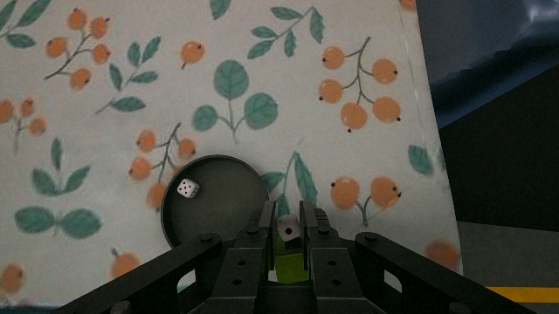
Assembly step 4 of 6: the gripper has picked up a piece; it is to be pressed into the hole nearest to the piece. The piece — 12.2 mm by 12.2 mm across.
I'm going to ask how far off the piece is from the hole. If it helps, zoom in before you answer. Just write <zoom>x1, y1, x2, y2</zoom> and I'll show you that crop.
<zoom>250, 190, 350, 290</zoom>
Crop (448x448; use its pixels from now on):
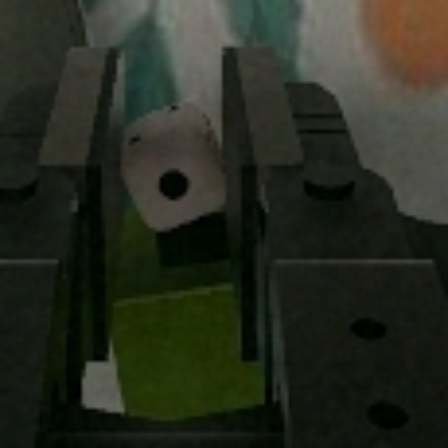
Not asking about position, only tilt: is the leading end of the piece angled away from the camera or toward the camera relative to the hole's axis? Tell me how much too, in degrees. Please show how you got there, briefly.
If it were straight, the piece would be seen about 66° from end-on
It's seen about 66° from end-on
Its rear end leans 66 - 66 = 0°
Final answer: 0°
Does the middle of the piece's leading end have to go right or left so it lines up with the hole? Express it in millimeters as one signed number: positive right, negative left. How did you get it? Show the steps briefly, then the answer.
Leading end at (192, 205), hole at (207, 237)
Gap along the axis ≈ 5.6 mm
Pushed straight in, it lands at (199, 245)
Its miss has a component of 8.9 px left
Scale that way ≈ 7.54 px/mm
Offset = 8.9 / 7.54 = 1.2 mm
Final answer: 1.2
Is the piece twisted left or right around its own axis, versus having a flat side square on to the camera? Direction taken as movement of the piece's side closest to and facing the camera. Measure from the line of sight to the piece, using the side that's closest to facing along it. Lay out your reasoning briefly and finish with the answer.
Across its leading end, its midline runs from (153, 221) to (233, 188)
Square to the camera, that would run from (153, 225) to (232, 185)
So it's rolled about 11° left
Final answer: Left
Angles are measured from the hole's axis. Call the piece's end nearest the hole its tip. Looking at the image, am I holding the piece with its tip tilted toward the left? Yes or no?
No
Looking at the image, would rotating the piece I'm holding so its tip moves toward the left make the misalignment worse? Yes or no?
No
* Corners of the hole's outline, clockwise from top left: (155, 221), (255, 206), (263, 254), (154, 270)
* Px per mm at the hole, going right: 7.5
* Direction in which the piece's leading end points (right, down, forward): [0.41, 0.90, 0.13]
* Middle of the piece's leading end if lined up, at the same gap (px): (200, 197)
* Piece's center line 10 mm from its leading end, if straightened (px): (180, 132)
